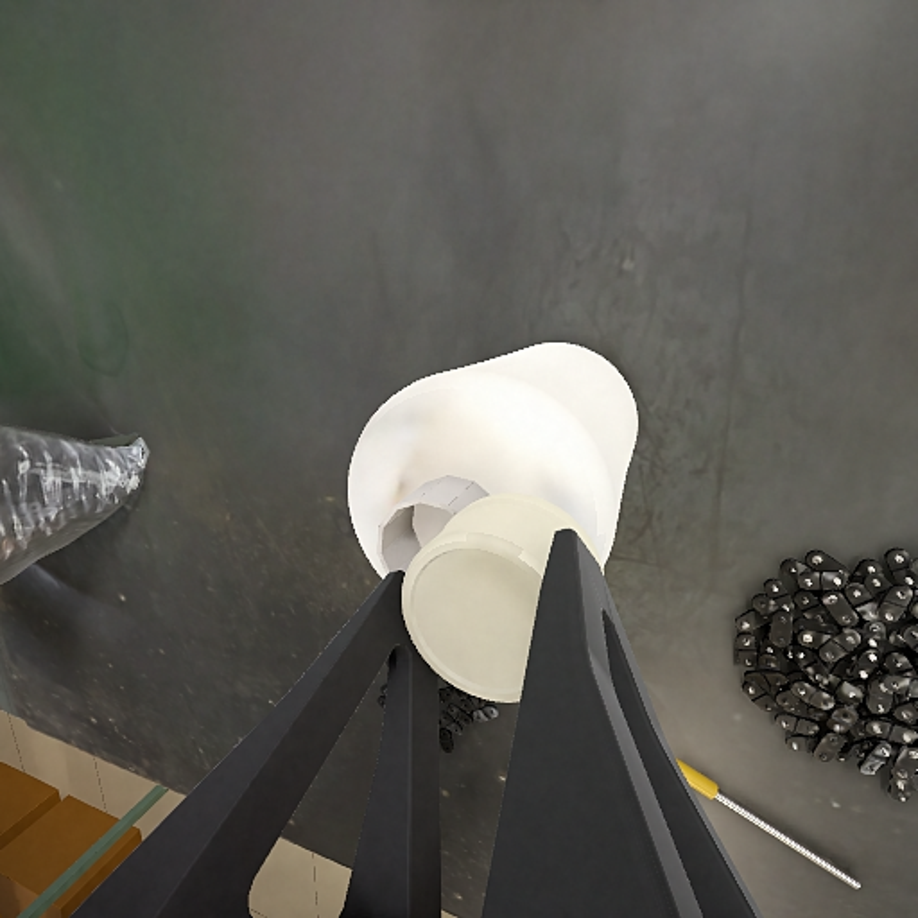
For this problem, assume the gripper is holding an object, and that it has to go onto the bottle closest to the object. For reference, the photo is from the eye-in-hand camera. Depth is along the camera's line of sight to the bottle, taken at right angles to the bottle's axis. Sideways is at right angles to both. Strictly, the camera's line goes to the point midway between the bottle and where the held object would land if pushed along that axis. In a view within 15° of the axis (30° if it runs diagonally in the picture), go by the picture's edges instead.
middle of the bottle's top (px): (428, 553)
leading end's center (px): (518, 571)
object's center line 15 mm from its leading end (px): (497, 599)
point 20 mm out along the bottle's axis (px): (394, 589)
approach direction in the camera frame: [0.35, -0.26, 0.90]
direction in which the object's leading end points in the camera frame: [0.40, -0.21, 0.89]
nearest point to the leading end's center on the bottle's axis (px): (416, 566)
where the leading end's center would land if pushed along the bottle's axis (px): (526, 557)

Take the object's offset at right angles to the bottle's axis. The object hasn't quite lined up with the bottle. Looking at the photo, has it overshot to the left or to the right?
It has overshot to the right.

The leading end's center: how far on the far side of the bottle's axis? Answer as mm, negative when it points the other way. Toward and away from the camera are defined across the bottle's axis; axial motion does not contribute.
-17.8

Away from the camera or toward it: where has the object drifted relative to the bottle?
Toward it

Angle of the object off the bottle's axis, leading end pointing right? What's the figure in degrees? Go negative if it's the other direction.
4.3

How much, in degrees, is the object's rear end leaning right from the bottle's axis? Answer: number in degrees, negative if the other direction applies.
-4.3
